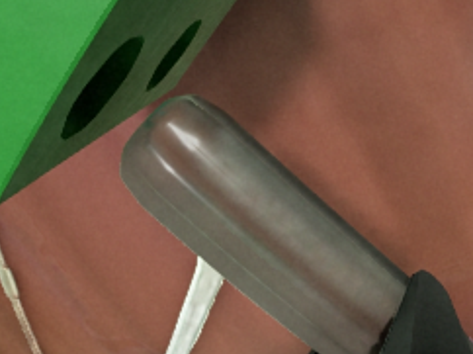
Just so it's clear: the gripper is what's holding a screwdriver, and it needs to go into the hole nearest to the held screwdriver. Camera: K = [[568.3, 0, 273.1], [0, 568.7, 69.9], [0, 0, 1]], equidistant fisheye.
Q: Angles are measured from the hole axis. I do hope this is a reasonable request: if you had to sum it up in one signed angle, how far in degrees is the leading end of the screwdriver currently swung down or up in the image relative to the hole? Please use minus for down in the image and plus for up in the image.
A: +6°
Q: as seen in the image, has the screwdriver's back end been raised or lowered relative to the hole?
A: it's been lowered.
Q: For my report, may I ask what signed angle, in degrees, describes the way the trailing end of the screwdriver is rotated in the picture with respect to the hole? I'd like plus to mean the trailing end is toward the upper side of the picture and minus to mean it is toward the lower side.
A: -6°
